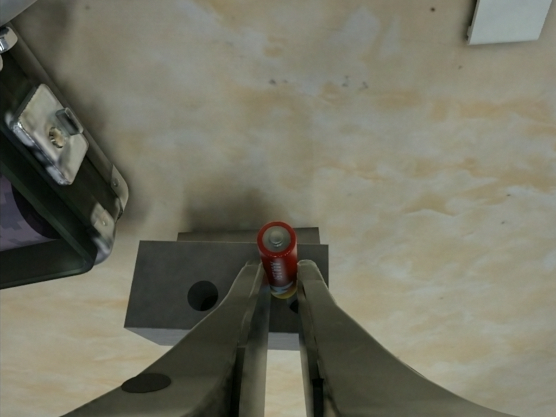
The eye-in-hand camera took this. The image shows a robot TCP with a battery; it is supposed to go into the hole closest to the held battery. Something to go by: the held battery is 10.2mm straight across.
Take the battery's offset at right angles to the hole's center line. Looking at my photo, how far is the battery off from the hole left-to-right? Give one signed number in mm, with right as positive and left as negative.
-6.6 mm
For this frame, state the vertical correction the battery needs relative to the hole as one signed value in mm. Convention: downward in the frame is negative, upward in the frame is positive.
-2.7 mm
